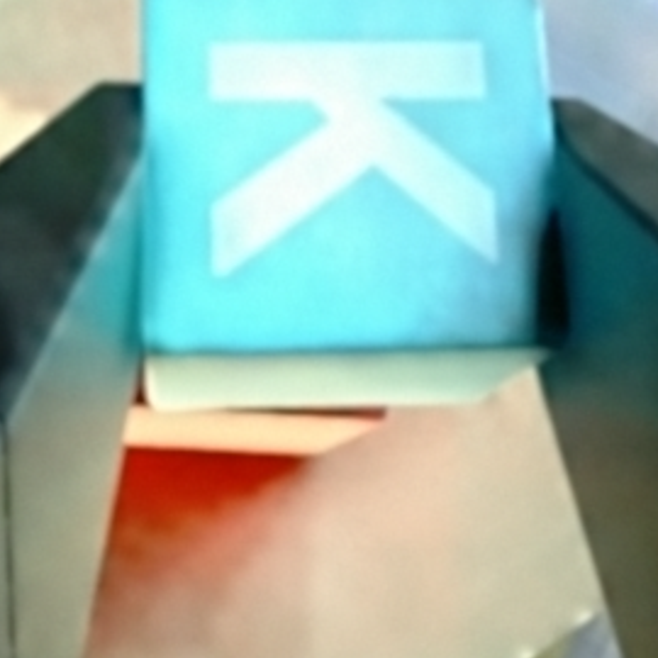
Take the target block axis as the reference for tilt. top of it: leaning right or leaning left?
left
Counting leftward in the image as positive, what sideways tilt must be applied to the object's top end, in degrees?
-9°
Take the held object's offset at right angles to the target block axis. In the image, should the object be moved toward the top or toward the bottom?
Top
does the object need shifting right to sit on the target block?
yes
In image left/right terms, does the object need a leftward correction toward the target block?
No
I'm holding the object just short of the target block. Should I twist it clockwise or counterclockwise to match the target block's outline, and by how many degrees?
Clockwise, 3 degrees.
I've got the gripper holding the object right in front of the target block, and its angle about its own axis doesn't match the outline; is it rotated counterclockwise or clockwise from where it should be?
It's rotated 3° counterclockwise from where it should be.
